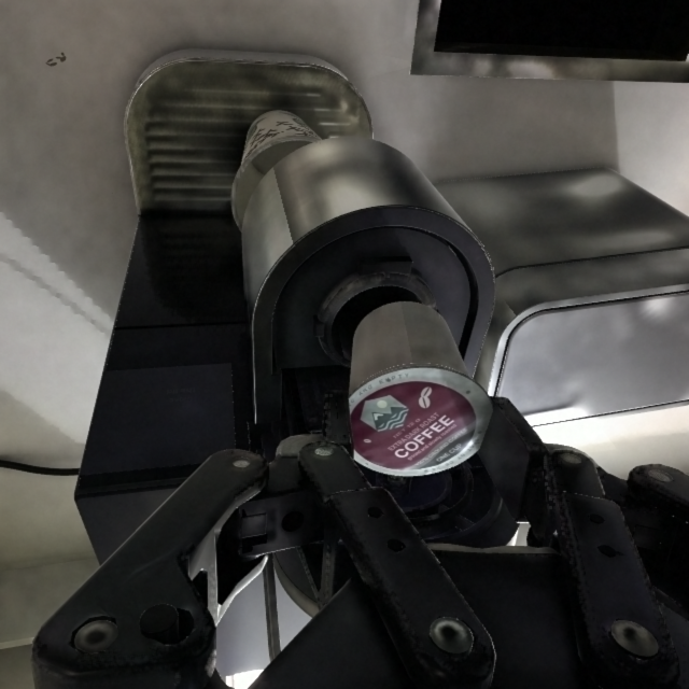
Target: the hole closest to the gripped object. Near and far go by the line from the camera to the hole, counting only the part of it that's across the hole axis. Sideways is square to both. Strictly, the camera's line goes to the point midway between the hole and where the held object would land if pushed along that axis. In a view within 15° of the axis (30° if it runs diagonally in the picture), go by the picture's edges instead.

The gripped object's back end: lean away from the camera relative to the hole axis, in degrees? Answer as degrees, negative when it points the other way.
-5

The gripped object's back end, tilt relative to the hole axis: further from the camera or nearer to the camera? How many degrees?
nearer, 5°

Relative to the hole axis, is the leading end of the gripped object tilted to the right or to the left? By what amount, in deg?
right, 10°

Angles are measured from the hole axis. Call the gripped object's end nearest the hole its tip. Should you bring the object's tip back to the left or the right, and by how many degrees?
The left, 10°

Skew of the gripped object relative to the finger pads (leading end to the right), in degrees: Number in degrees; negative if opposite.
0

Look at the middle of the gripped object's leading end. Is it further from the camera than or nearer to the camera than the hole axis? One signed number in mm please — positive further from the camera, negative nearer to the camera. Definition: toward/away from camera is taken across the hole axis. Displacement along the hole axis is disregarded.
-21.8

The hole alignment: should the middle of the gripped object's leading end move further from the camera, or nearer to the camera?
further

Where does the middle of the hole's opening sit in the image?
(379, 327)

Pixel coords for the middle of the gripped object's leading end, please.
(401, 340)

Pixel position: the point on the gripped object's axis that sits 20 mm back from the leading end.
(406, 375)

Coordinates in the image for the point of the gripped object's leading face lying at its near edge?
(386, 303)

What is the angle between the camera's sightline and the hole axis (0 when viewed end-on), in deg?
40°

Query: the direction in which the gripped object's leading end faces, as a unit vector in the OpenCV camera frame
[-0.01, -0.62, 0.79]

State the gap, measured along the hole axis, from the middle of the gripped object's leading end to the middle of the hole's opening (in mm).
38.4 mm

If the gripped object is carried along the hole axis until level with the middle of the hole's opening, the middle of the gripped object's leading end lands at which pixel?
(376, 287)

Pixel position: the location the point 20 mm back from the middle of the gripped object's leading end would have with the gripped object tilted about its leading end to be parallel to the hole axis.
(417, 375)

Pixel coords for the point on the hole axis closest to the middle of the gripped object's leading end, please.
(402, 383)
